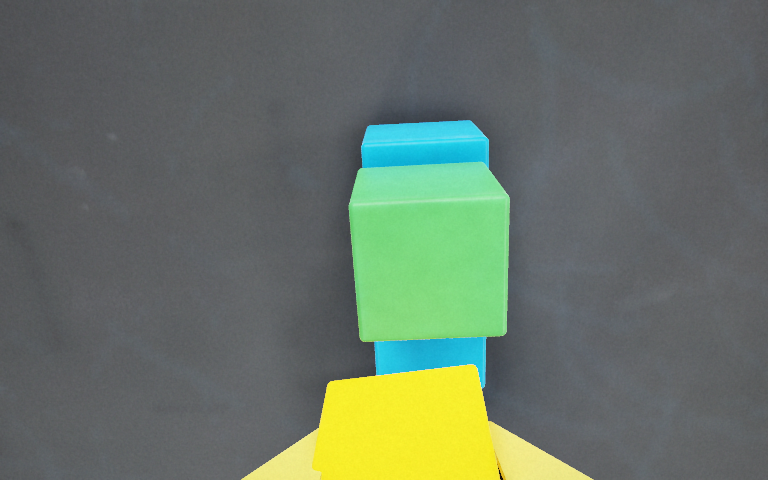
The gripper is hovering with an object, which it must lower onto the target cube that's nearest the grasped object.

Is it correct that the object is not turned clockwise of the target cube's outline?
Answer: Yes

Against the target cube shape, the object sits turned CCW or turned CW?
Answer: CCW

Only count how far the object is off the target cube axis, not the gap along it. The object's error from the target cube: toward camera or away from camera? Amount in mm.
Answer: Toward camera, 0.9 mm.

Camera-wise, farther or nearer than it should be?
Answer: Nearer

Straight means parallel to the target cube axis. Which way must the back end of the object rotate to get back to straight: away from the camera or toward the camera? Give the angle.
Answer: Toward the camera, 3°

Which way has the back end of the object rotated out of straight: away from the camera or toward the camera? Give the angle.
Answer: Away from the camera, 3°

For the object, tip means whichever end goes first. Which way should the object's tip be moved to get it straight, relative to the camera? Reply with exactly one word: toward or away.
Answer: away

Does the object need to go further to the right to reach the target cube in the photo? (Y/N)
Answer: Y

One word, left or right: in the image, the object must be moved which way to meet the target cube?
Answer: right
